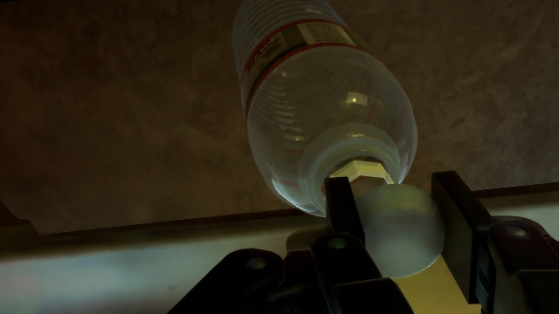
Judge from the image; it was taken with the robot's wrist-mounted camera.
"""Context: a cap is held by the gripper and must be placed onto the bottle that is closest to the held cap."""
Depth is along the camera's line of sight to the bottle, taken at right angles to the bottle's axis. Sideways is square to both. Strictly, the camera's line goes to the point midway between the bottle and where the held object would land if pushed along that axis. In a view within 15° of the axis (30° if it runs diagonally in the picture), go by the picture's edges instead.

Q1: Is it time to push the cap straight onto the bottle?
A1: No. Tilt the cap's back end 7 degrees right, pivoting on its leading end. Shift the cap 4.5 mm left and 3.1 mm toward the camera. Then guide it straight on.
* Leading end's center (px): x=391, y=221
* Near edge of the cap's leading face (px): x=374, y=187
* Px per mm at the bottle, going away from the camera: 2.6
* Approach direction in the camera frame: [-0.13, -0.47, 0.87]
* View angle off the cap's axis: 39 degrees
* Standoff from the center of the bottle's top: 10.5 mm
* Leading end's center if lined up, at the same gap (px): x=373, y=221
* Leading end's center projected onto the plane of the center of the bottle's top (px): x=381, y=202
